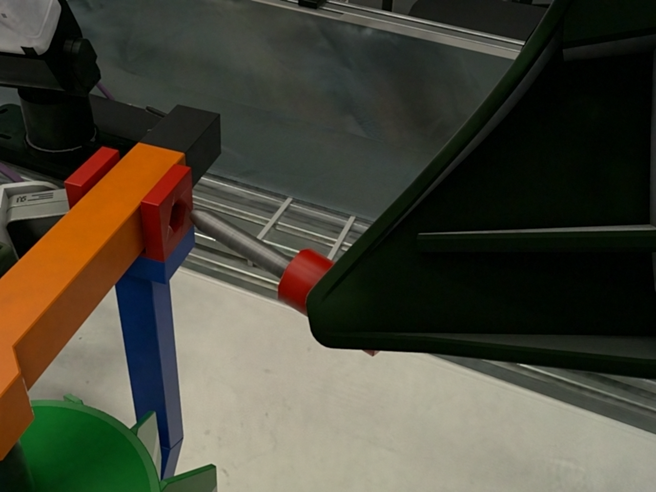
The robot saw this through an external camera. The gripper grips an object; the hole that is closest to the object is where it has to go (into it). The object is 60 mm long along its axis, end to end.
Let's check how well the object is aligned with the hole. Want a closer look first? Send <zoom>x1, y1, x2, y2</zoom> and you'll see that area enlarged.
<zoom>160, 150, 340, 330</zoom>
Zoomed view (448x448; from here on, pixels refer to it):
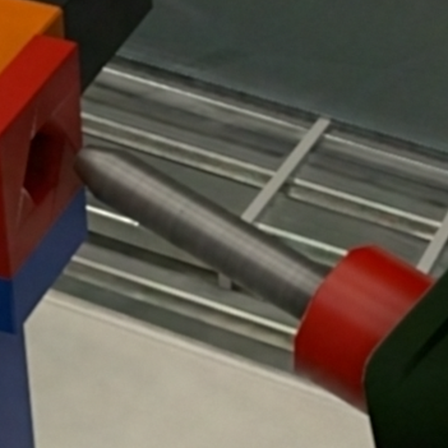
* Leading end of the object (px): [81, 157]
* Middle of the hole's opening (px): [44, 160]
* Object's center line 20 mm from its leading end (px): [235, 248]
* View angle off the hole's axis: 68°
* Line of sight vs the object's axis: 64°
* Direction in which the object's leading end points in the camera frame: [-0.84, -0.48, 0.27]
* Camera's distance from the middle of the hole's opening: 18.5 cm
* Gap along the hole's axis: 1.9 mm
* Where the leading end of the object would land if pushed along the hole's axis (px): [64, 152]
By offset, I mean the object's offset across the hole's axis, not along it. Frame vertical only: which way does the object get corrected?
Toward the bottom
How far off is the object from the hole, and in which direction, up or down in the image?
1.3 mm up
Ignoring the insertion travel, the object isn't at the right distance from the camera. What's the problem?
It's too far from the camera.
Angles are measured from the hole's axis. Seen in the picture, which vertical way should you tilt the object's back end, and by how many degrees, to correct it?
Up, 15°
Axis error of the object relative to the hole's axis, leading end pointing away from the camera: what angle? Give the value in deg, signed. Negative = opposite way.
+6
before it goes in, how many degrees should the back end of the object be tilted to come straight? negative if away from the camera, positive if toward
-6°
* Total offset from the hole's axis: 5.0 mm
